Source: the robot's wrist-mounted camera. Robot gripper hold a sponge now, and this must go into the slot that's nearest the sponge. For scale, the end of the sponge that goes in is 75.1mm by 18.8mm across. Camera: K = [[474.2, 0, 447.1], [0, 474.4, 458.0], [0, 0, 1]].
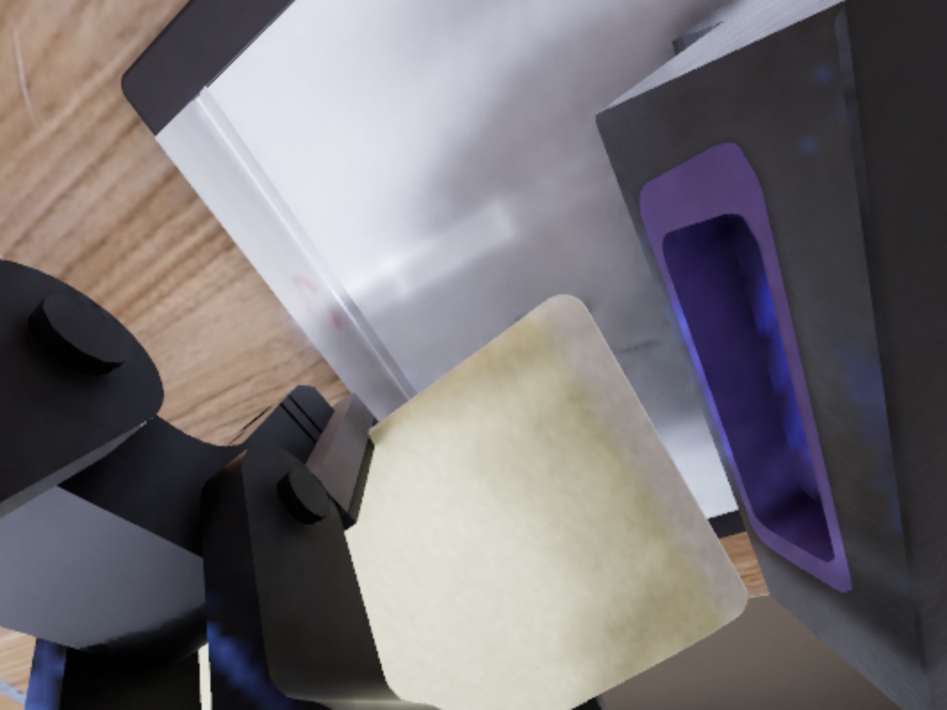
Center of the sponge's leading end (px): [665, 459]
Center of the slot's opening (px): [754, 415]
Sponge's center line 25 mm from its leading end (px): [548, 534]
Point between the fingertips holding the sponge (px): [448, 574]
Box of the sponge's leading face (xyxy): [565, 288, 754, 596]
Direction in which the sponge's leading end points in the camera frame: [0.81, -0.56, -0.16]
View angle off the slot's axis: 65.4°
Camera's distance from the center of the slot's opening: 10.6 cm
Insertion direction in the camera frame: [0.83, -0.56, -0.09]
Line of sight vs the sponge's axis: 79.0°

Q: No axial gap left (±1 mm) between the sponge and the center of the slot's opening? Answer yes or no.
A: No
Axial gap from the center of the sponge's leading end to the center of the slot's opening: 19 mm
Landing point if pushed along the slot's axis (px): [760, 398]

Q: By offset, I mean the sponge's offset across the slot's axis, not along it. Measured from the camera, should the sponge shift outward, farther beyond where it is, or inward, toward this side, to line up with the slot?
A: Outward

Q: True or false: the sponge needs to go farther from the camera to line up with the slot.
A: True

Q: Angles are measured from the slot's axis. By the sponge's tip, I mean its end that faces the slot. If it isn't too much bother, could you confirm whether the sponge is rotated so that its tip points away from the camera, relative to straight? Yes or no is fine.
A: No

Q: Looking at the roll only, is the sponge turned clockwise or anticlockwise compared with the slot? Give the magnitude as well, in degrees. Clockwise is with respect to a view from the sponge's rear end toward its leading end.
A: Anticlockwise, 7.0°
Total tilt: 4.4°
